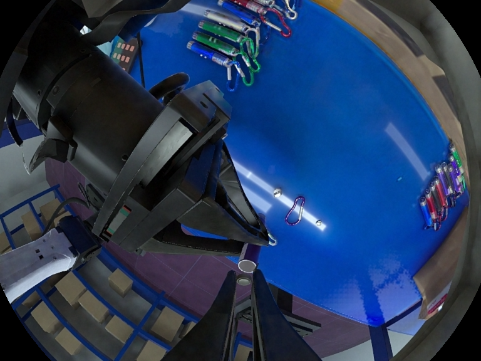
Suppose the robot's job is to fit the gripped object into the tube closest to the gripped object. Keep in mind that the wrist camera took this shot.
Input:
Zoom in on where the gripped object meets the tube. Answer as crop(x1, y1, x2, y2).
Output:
crop(190, 230, 290, 330)
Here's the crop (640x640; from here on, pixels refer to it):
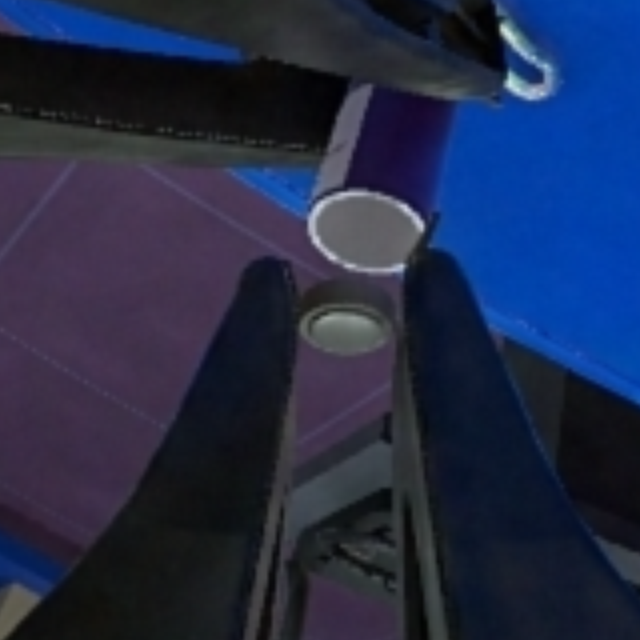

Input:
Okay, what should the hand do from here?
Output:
Tilt the gripped object's rear end 11 degrees left, pivoting on its leading end. Move the gripped object 2.3 mm away from the camera. Then guide it straight in.

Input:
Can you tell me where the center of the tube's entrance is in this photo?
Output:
(367, 232)

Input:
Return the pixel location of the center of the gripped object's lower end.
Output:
(346, 303)

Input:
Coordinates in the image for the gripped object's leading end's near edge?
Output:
(355, 276)

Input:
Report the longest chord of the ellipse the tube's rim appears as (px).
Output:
107

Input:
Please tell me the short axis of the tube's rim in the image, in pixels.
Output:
69

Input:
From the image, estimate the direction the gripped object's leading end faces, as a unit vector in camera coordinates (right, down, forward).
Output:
[0.04, -0.38, 0.92]

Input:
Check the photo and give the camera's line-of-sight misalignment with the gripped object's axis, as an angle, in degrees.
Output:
53

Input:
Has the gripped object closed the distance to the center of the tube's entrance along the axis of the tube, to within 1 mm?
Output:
no

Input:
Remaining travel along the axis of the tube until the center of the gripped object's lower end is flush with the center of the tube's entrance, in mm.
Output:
11.5 mm

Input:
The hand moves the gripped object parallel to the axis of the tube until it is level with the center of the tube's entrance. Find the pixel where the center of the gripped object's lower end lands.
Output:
(372, 218)

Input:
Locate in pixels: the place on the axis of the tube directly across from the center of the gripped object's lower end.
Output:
(342, 317)
